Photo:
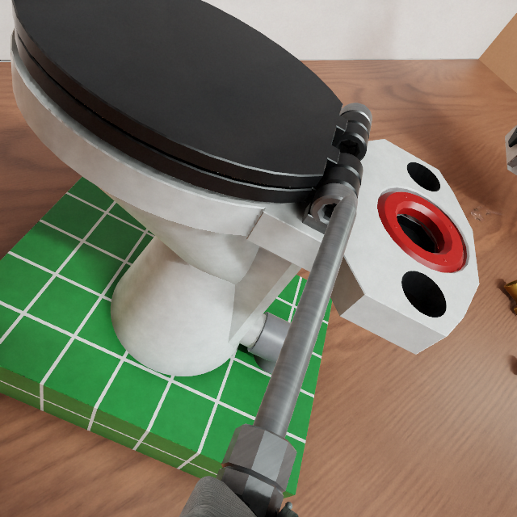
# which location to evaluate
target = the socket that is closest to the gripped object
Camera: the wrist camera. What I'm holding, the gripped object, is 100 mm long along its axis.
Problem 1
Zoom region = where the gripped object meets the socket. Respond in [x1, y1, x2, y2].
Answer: [240, 30, 470, 260]
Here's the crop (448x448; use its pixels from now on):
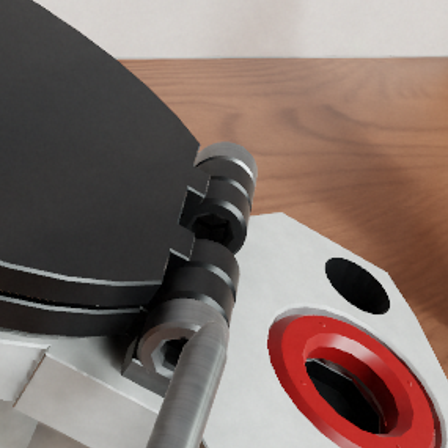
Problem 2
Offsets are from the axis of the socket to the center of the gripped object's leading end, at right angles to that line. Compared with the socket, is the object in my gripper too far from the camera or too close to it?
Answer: It's too close to the camera.
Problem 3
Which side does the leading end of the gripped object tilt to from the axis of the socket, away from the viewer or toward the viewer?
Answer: Toward
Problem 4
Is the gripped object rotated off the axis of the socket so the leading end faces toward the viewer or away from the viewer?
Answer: Toward
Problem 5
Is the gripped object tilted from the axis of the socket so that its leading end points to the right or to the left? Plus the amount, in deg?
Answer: Right, 5 deg
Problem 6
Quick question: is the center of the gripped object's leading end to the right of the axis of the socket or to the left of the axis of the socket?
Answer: Right
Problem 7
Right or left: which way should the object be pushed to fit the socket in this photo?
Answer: It should be pushed to the left.
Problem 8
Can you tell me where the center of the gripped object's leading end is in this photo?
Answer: (214, 326)
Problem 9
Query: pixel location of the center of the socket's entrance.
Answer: (209, 233)
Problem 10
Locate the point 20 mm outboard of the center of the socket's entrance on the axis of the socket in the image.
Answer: (193, 298)
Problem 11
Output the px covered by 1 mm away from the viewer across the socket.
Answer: 5.0
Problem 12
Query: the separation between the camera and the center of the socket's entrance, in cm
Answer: 15.0 cm
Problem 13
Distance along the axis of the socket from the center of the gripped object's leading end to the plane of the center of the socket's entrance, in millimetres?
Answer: 38.3 mm
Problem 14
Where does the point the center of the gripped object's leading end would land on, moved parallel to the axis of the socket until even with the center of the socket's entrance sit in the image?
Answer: (242, 189)
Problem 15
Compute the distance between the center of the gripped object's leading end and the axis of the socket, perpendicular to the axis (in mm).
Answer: 10.1 mm
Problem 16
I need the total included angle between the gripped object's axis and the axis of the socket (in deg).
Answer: 7 deg
